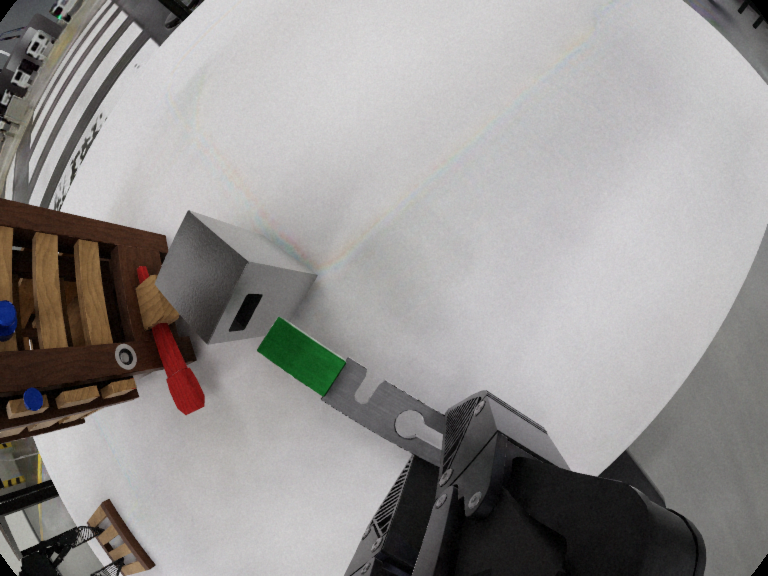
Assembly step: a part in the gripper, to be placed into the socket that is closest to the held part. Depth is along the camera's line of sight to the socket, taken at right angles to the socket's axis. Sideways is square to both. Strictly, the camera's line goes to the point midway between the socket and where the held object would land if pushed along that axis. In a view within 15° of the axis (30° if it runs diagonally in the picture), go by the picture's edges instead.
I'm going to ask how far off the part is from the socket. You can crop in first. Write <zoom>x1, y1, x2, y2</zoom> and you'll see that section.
<zoom>150, 210, 410, 470</zoom>
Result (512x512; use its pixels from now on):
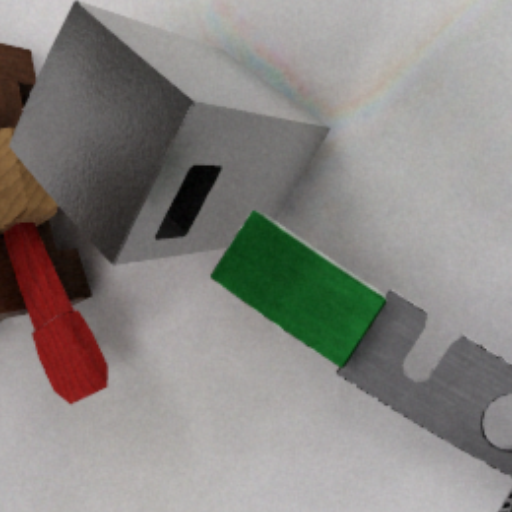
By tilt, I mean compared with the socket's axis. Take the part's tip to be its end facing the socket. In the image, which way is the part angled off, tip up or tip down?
Tip down
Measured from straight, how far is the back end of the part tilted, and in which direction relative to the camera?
9°, away from the camera
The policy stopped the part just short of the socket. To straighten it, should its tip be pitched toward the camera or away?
Its tip should be pitched away from the camera.
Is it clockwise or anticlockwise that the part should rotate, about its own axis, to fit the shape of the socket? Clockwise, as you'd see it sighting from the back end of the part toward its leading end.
anticlockwise
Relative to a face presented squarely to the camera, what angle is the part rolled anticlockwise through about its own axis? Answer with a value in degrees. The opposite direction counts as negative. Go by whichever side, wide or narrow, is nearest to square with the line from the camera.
8
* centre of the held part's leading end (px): [236, 243]
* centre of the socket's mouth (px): [188, 202]
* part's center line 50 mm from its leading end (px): [425, 370]
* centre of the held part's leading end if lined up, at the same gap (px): [236, 244]
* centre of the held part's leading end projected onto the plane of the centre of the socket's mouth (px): [188, 201]
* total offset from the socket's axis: 0.4 mm
